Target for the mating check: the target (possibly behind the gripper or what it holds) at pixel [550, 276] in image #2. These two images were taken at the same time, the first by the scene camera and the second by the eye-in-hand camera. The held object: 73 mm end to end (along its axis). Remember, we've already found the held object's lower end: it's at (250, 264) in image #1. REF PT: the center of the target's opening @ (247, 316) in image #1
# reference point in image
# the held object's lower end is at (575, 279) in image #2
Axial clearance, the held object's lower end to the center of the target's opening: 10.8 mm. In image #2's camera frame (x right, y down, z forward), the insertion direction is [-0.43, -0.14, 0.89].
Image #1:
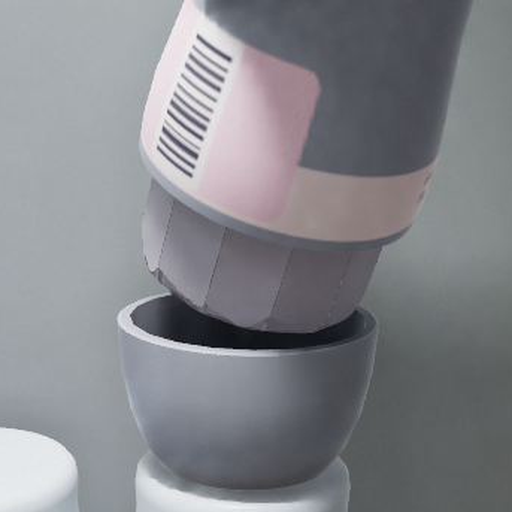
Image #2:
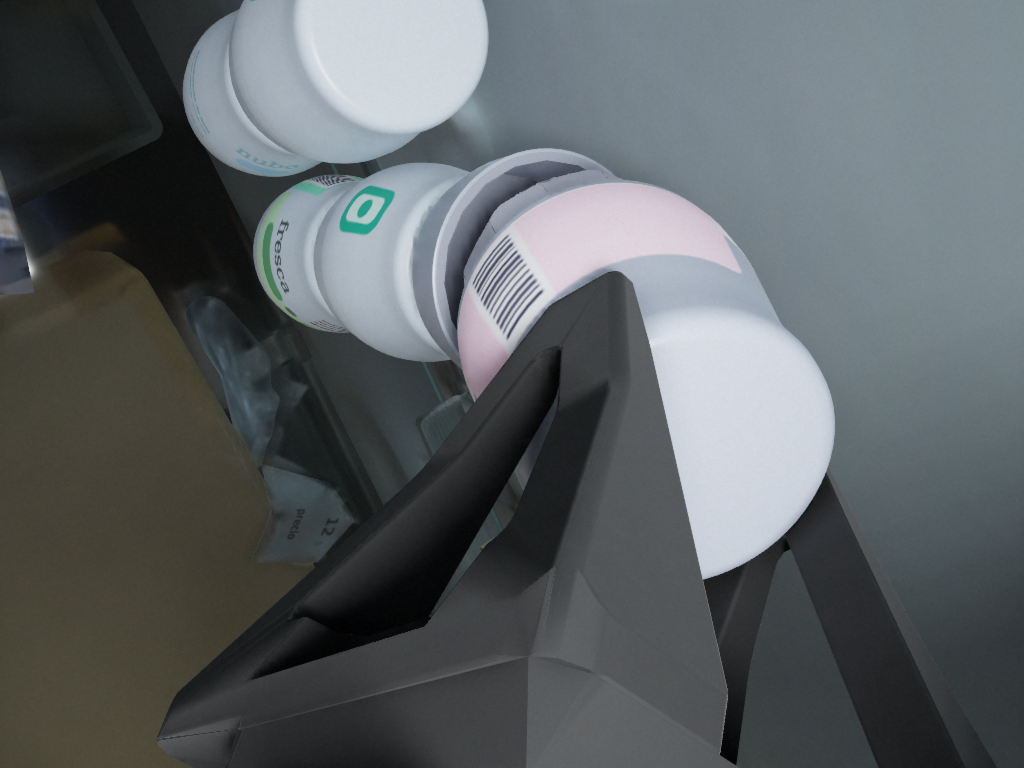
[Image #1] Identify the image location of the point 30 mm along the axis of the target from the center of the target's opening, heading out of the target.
(251, 169)

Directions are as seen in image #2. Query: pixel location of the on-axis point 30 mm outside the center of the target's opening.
(624, 283)

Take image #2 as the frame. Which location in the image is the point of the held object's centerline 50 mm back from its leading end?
(645, 392)

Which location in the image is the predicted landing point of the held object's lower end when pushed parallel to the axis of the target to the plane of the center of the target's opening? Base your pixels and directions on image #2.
(550, 277)

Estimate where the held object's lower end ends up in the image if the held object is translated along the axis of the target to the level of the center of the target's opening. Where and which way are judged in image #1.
(249, 316)

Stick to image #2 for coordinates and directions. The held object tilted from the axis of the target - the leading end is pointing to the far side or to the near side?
far side

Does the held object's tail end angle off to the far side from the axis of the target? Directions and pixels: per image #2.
no

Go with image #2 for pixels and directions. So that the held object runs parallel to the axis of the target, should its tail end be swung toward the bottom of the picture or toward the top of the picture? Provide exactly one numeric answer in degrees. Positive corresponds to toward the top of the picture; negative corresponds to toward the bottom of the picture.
+20

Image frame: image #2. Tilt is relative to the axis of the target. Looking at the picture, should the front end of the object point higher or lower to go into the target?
lower

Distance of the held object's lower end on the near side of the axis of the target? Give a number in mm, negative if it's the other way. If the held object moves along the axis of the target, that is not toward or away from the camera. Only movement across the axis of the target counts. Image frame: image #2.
0

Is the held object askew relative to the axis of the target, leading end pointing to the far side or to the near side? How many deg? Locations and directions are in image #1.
far side, 20°

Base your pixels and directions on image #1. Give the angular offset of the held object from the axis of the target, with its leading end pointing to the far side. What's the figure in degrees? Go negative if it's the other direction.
+20
